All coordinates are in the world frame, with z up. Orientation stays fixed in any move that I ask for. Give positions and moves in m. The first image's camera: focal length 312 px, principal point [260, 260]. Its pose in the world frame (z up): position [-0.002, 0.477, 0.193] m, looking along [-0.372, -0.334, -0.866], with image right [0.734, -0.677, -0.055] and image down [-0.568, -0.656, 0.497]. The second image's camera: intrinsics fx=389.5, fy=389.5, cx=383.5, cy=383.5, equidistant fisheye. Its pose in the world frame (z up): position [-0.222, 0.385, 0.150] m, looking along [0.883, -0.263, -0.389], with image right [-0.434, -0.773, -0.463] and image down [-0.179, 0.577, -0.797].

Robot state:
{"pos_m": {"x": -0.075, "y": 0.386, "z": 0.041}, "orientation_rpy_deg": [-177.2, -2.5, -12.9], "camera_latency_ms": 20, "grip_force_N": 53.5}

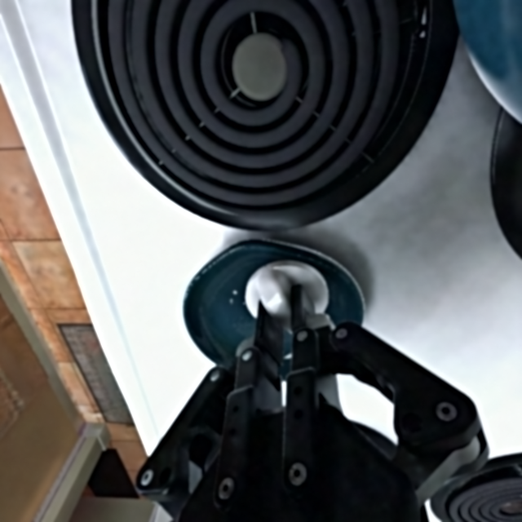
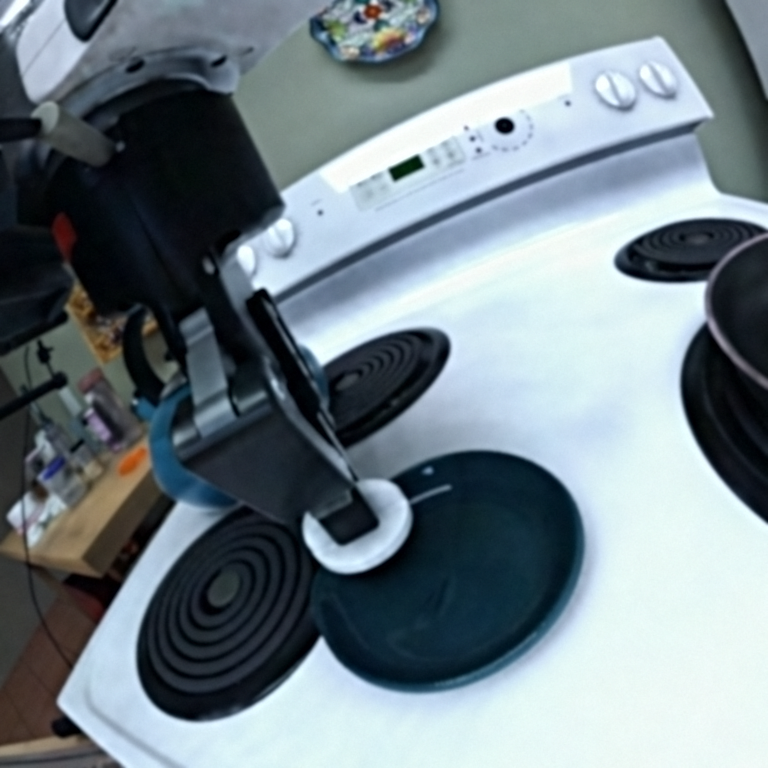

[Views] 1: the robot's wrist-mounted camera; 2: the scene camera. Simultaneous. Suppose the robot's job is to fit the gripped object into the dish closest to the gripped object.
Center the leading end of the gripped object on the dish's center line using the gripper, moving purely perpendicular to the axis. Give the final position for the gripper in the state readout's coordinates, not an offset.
{"x": -0.104, "y": 0.368, "z": 0.041}
